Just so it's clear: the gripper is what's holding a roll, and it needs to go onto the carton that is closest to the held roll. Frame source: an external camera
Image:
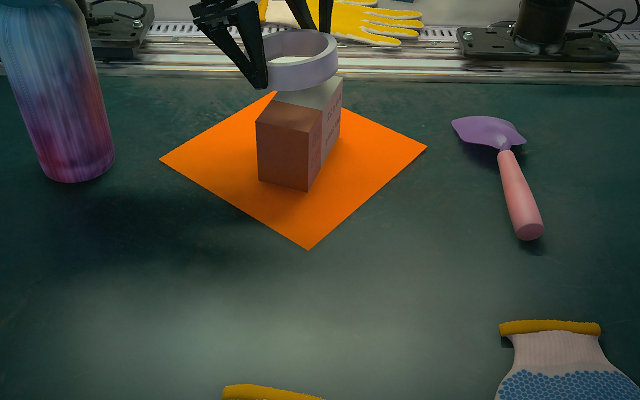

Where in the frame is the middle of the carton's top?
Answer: [301, 97]
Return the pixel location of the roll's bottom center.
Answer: [293, 70]
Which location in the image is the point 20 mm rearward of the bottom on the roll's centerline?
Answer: [290, 50]
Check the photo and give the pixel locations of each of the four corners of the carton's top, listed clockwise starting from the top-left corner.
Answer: [294, 67], [343, 77], [309, 132], [254, 120]
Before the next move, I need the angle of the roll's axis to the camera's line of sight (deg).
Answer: 66.0°
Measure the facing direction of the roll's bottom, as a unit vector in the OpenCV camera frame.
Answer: [0.09, 0.80, 0.59]
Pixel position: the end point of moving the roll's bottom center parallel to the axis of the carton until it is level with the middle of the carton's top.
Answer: [293, 90]
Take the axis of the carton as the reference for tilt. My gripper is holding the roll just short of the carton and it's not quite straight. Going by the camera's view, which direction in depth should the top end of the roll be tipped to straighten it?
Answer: Toward the camera
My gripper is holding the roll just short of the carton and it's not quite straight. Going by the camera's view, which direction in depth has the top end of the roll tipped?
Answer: Away from the camera
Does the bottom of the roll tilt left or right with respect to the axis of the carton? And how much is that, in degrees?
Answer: Right, 6.8°
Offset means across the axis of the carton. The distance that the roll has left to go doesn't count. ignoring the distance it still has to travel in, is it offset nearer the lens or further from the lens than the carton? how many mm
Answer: further from the lens, 14 mm
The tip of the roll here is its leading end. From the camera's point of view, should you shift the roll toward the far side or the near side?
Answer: The near side
